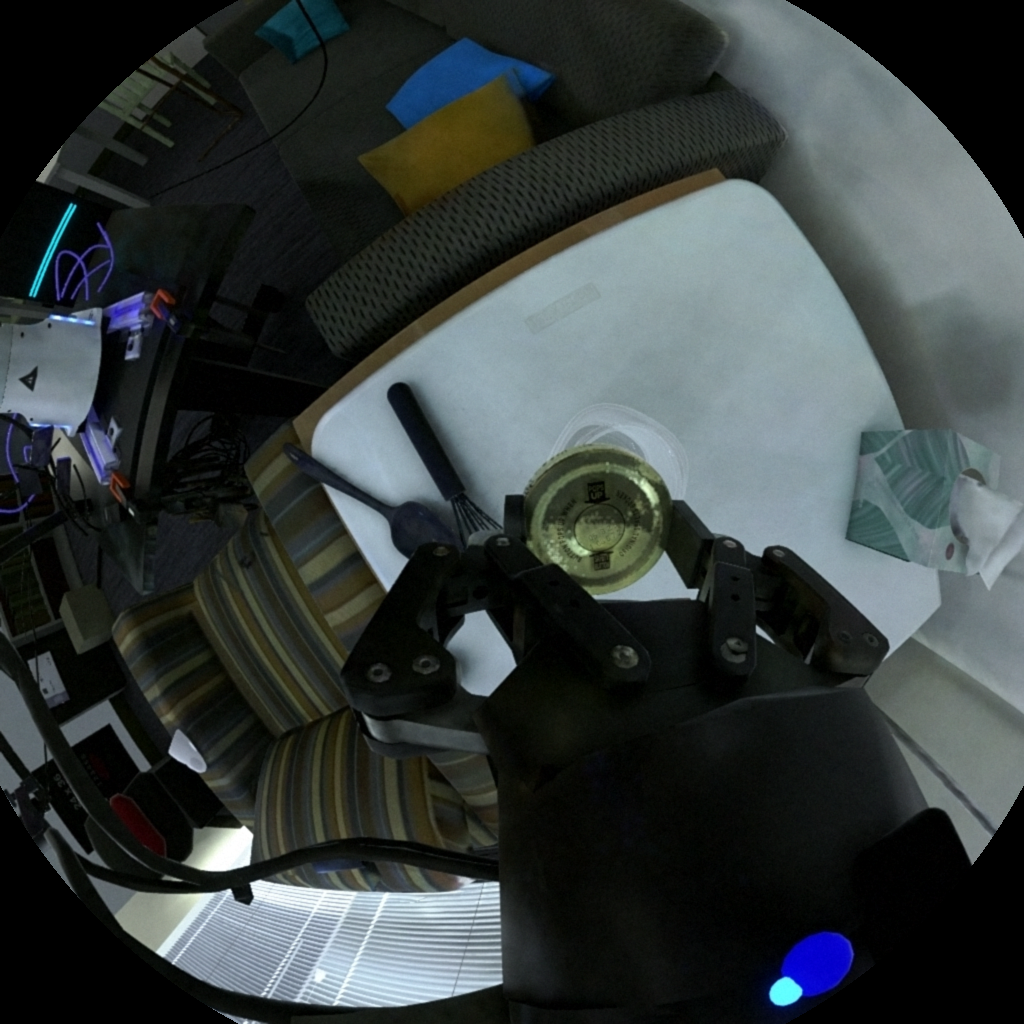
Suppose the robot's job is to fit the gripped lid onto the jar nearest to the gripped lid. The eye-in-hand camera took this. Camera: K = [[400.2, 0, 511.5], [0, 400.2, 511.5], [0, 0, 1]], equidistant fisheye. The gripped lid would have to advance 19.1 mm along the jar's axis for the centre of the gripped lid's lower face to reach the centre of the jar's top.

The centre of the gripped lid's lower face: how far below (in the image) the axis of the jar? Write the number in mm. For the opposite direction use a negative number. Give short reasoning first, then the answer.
Leading end at (594, 518), jar at (627, 485)
Gap along the axis ≈ 19.1 mm
Pushed straight on, it lands at (591, 511)
Its miss has a component of 27.2 px down in the image
Scale that way ≈ 2.1 px/mm
Offset = 27.2 / 2.1 = 13.0 mm
So: 13.0
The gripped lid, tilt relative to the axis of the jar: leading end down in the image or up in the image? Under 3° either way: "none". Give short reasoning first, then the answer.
Leading end at (594, 518)
10 mm back along its center line: (598, 527)
If it were straight, that would be at (595, 522)
The difference has a component of 5.6 px down in the image
At about 2.44 px/mm, that's 5.6 / 2.44 = 2.3 mm
Its back end leans asin(2.3 / 10) = 13° that way, so its leading end points up in the image
So: up
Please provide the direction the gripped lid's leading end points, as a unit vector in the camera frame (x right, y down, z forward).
[-0.01, -0.37, 0.93]
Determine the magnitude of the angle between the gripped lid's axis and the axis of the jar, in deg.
16
